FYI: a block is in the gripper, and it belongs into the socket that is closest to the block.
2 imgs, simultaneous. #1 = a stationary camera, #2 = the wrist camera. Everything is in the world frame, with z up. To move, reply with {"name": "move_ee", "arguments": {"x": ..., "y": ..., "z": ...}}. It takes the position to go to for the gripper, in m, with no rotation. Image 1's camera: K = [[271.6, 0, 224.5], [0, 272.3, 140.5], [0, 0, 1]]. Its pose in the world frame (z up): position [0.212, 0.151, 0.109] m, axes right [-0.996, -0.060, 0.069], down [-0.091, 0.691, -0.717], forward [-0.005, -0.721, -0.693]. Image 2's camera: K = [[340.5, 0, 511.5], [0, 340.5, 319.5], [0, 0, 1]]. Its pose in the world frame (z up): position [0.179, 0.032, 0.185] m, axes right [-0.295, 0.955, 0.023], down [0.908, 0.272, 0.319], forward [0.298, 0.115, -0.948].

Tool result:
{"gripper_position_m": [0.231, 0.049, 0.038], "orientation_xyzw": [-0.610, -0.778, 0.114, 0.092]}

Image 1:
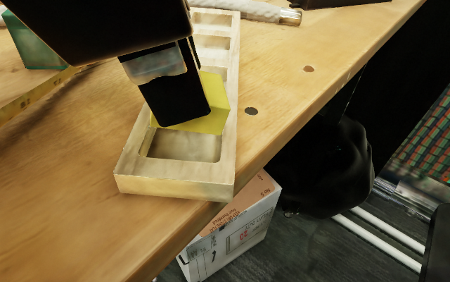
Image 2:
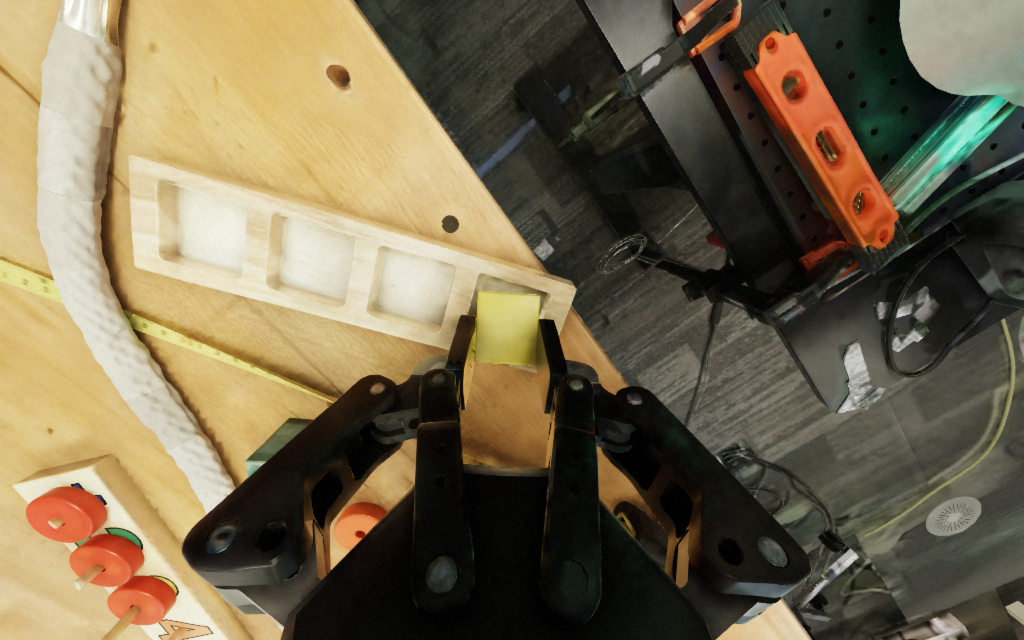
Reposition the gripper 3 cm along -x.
{"name": "move_ee", "arguments": {"x": 0.201, "y": 0.049, "z": 0.038}}
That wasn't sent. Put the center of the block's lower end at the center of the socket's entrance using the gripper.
{"name": "move_ee", "arguments": {"x": 0.231, "y": 0.049, "z": 0.025}}
